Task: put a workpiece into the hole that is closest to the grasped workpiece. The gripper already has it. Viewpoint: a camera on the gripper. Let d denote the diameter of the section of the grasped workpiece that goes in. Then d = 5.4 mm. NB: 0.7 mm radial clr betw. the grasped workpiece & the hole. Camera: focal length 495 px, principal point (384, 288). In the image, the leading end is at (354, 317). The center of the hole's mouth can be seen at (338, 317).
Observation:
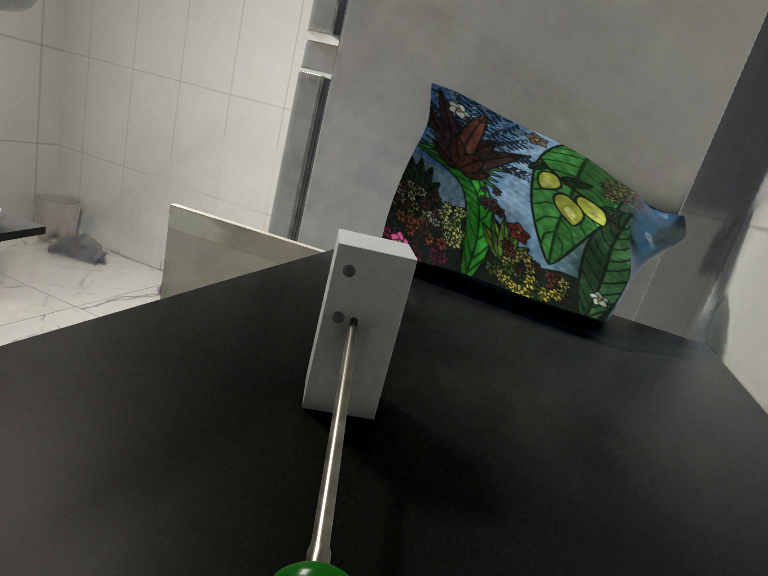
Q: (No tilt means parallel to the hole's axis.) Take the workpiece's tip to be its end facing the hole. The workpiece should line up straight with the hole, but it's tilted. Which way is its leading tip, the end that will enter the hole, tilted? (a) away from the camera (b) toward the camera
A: b
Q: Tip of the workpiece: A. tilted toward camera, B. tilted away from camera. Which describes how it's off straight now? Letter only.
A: A
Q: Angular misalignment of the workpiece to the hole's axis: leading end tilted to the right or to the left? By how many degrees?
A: Right, 6°
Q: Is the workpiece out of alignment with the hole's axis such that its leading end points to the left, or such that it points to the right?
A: Right
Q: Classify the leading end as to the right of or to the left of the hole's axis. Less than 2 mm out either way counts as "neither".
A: Right
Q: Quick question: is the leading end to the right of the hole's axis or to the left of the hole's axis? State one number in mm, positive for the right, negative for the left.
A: 8.6
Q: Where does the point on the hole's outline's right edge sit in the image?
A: (344, 316)
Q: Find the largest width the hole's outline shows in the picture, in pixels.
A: 13 px
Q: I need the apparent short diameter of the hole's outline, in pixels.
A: 12 px
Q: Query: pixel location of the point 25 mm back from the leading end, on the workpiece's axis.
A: (350, 341)
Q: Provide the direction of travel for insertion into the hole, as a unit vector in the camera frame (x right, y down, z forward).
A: [-0.09, -0.31, 0.95]
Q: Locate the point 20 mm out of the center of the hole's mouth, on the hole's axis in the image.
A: (338, 331)
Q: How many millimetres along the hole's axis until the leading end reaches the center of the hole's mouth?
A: 2.2 mm
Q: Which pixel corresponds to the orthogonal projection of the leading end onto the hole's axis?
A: (338, 318)
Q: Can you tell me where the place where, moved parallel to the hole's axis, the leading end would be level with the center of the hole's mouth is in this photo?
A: (354, 316)
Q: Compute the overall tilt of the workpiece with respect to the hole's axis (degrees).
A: 8°
